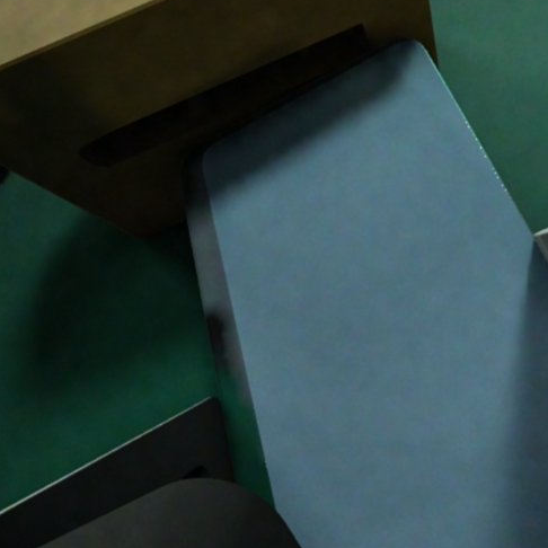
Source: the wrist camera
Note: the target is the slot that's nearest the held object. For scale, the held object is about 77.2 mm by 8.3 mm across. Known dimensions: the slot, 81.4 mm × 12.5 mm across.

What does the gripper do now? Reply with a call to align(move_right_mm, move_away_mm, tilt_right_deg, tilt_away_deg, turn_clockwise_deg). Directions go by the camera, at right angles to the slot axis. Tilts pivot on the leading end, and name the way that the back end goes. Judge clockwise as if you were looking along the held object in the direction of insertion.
align(-17.0, -7.7, 0, 1, 8)
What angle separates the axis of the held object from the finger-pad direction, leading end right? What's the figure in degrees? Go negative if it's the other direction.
1
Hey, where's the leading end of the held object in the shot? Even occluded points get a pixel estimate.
x=294, y=98
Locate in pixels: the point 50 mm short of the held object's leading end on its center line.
x=351, y=255
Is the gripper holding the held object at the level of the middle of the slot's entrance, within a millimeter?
yes
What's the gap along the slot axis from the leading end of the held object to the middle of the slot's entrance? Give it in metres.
0.000 m
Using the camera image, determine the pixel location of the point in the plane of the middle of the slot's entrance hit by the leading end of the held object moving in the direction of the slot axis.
x=293, y=97
